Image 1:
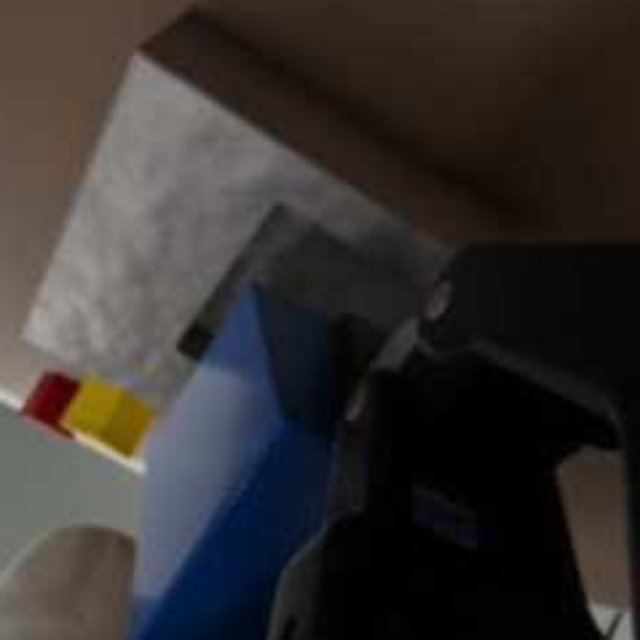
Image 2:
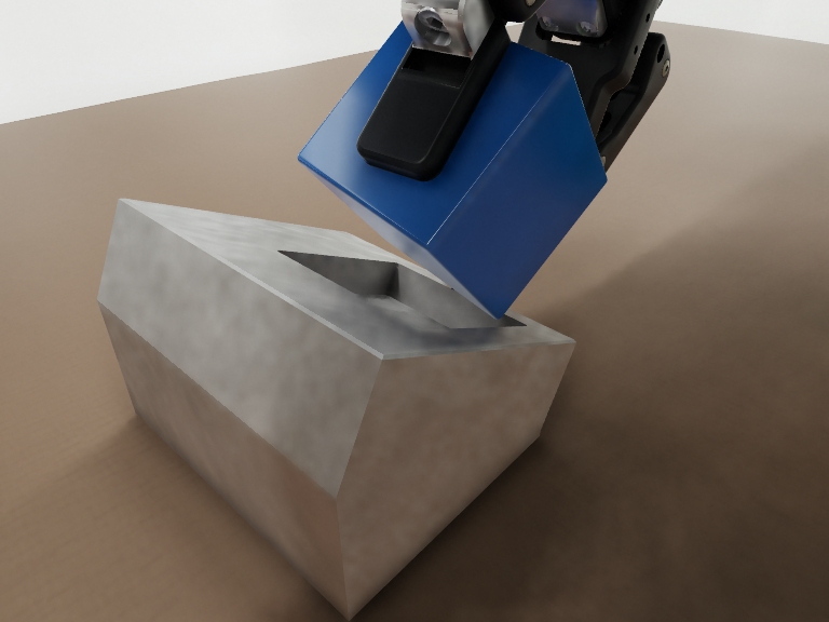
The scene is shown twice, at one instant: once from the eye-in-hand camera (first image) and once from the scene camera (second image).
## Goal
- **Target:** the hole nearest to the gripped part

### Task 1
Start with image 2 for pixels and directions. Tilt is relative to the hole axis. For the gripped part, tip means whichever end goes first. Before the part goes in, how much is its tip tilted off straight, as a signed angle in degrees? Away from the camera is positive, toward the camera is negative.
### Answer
-12°
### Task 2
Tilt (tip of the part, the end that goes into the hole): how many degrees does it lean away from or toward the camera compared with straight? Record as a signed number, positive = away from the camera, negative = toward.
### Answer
-12°
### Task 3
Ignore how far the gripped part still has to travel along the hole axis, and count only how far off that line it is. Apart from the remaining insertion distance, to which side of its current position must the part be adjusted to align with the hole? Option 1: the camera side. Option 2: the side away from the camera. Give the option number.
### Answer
2
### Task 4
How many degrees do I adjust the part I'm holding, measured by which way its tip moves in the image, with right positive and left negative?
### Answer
20°
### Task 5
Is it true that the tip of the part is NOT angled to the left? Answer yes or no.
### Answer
no
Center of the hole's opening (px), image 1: x=317, y=338
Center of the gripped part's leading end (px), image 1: x=290, y=408
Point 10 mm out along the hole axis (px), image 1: x=311, y=368
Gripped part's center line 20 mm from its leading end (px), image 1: x=306, y=467
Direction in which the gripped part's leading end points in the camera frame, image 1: [-0.14, -0.37, 0.92]
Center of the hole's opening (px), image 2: x=406, y=289
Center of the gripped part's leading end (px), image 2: x=401, y=243
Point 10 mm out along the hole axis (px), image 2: x=417, y=255
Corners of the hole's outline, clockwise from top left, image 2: x=274, y=249, x=397, y=262, x=529, y=326, x=420, y=329
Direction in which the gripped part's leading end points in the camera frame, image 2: [-0.61, 0.79, 0.01]
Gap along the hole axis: 13 mm
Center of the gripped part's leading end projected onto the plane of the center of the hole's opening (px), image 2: x=385, y=290
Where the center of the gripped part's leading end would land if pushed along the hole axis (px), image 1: x=299, y=368
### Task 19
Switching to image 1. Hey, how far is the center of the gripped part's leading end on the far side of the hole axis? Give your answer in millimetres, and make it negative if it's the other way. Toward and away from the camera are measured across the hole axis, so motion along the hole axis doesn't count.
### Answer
11
